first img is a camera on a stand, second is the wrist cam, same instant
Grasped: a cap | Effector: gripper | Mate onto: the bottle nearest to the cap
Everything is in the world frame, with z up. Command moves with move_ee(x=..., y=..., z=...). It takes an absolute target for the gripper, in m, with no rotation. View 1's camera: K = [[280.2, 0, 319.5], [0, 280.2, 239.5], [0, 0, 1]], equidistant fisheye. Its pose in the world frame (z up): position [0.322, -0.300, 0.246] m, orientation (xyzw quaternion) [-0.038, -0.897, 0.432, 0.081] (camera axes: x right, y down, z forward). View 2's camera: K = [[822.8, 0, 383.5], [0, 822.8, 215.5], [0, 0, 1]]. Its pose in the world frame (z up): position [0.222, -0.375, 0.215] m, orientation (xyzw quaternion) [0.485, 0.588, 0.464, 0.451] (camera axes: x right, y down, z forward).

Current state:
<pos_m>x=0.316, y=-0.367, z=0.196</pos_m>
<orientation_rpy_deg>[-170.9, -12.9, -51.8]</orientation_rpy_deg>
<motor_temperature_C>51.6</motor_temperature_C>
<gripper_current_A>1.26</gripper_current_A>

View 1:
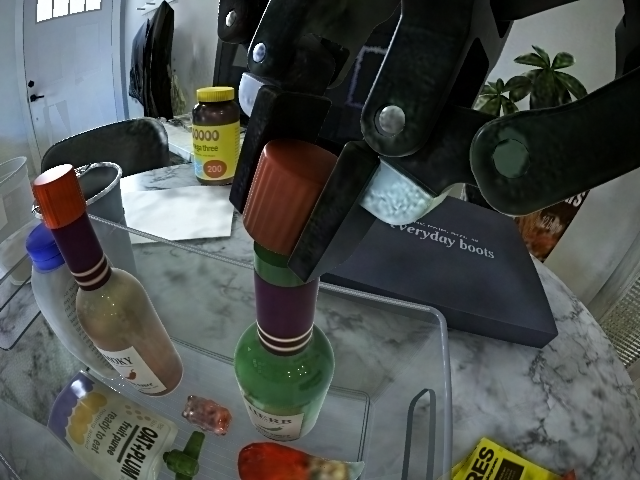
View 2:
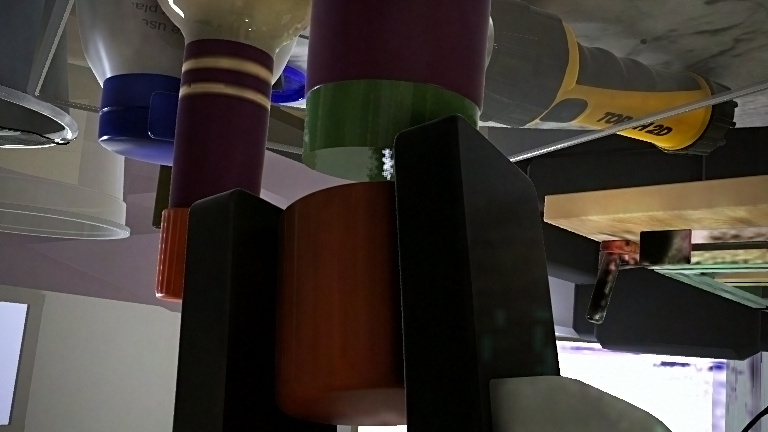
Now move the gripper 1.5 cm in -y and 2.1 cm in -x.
move_ee(x=0.295, y=-0.382, z=0.196)
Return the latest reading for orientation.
[-170.9, -12.9, -51.8]
